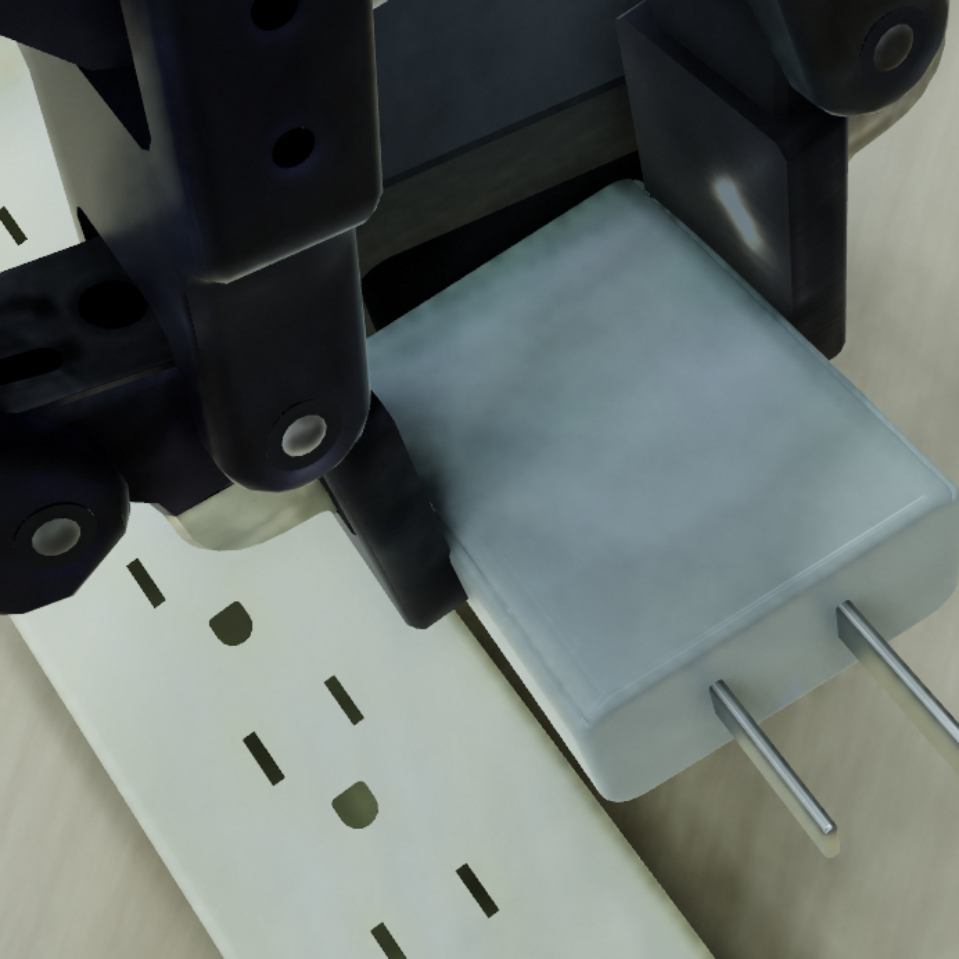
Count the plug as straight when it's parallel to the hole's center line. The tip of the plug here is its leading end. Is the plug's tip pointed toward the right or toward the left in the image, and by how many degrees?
Toward the left, 11.9°
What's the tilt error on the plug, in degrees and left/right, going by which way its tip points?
11.9° left
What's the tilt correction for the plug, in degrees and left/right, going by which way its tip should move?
11.9° right
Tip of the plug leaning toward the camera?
No
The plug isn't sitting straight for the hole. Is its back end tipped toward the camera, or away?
Toward
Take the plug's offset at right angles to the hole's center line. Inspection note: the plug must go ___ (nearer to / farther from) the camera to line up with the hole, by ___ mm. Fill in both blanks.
Farther from, 4.7 mm
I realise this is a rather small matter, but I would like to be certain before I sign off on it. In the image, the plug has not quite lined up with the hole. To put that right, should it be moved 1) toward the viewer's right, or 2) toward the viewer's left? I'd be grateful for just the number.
1
